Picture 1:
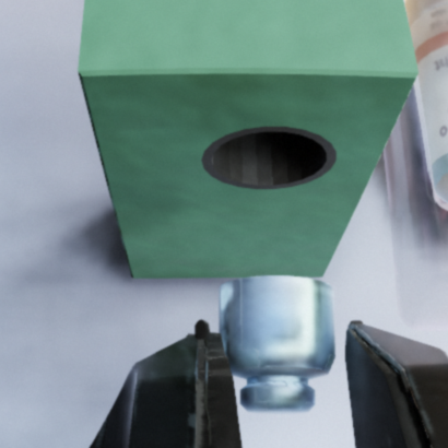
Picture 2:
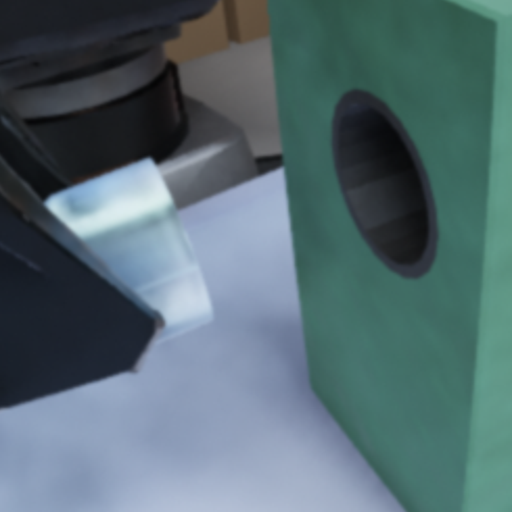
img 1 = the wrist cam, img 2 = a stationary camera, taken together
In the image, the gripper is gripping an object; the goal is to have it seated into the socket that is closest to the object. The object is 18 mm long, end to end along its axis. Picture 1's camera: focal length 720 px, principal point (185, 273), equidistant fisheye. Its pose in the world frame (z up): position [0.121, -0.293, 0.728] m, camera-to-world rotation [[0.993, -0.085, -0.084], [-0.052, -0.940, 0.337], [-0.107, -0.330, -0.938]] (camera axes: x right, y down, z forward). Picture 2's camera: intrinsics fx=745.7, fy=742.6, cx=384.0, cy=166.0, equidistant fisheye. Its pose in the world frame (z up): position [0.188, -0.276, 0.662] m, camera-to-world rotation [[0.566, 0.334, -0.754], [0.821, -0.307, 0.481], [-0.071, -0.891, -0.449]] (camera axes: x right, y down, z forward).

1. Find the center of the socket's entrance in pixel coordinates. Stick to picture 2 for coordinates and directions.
(379, 185)
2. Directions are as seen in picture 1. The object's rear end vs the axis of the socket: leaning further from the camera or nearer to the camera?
Further
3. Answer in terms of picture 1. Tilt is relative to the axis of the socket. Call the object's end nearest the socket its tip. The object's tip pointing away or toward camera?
toward
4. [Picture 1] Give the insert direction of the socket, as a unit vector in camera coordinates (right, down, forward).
[0.00, -0.94, 0.33]
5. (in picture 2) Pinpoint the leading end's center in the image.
(180, 238)
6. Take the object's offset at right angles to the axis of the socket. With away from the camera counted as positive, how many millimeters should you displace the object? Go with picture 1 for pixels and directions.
1.8 mm
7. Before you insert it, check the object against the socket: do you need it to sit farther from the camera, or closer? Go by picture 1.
Farther
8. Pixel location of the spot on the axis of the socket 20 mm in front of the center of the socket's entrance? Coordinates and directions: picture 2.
(210, 245)
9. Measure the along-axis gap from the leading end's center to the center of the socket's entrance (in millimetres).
22.8 mm
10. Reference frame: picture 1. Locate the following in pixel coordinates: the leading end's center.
(276, 288)
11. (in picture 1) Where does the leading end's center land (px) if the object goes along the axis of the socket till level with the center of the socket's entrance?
(269, 155)
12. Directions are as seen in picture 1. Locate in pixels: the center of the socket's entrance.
(269, 160)
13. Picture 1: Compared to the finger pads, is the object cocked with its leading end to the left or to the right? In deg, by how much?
Right, 1 deg
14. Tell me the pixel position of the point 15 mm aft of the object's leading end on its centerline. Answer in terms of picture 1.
(277, 388)
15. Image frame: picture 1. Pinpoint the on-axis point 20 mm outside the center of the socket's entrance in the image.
(275, 275)
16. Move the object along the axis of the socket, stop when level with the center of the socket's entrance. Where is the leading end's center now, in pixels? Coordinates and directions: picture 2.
(378, 170)
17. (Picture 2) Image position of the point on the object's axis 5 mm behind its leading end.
(134, 257)
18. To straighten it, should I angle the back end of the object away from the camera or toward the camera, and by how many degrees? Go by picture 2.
Toward the camera, 3 degrees
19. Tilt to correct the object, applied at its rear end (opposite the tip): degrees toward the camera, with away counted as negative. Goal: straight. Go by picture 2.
3°
